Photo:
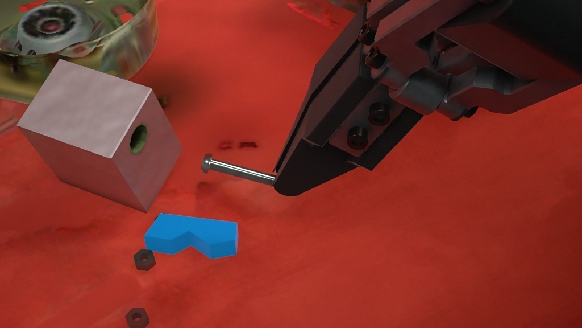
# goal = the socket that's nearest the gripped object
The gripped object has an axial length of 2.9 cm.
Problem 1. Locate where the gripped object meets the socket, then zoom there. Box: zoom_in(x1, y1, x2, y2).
zoom_in(80, 30, 340, 290)
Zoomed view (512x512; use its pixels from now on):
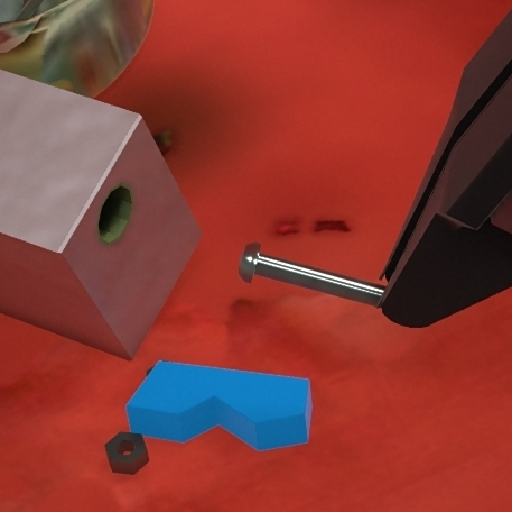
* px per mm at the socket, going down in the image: 6.6
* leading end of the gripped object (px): [240, 259]
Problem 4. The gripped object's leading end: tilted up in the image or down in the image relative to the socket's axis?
down
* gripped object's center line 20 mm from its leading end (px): [372, 294]
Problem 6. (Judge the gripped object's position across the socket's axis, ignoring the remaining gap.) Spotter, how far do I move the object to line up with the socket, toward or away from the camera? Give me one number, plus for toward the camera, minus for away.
-3.0 mm
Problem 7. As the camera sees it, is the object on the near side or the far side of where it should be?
the near side
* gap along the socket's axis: 23.5 mm
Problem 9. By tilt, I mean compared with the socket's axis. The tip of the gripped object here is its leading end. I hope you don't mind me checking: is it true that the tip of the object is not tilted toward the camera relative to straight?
No
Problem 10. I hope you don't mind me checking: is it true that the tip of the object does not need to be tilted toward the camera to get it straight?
Yes
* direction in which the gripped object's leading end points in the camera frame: [-0.96, -0.26, -0.09]
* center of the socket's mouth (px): [115, 214]
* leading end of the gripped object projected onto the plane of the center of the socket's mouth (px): [105, 213]
